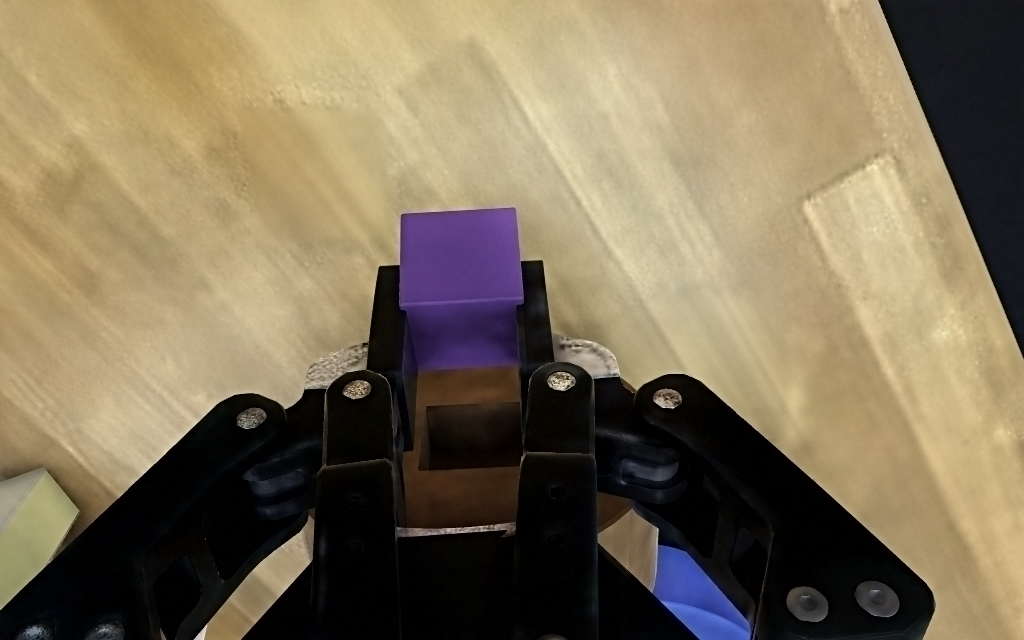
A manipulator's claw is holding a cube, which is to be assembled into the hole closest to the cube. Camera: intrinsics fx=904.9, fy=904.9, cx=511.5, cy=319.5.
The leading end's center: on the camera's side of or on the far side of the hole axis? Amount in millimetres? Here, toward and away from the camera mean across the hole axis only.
0.2 mm to the camera's side
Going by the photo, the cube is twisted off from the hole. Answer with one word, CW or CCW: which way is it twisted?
CCW
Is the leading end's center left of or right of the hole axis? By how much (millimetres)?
0.2 mm left
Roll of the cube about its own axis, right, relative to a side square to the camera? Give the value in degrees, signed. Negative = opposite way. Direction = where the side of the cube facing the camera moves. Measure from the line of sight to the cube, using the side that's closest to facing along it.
-3
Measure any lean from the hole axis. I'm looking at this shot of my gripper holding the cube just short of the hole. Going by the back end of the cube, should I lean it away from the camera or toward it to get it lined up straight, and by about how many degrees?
Away from the camera, 26°
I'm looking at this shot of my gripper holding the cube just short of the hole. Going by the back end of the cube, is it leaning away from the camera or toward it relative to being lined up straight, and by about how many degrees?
Toward the camera, 26°
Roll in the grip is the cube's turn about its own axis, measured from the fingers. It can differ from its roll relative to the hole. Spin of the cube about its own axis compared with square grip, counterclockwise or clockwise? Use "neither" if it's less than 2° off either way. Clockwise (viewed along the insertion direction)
neither
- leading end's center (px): (466, 323)
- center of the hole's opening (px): (476, 434)
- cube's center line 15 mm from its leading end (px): (462, 284)
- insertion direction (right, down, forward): [0.04, 0.88, 0.48]
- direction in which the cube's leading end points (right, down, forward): [0.02, 0.58, 0.81]
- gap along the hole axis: 32.1 mm
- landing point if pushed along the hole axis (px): (475, 434)
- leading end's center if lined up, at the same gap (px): (467, 323)
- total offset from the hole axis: 0.3 mm
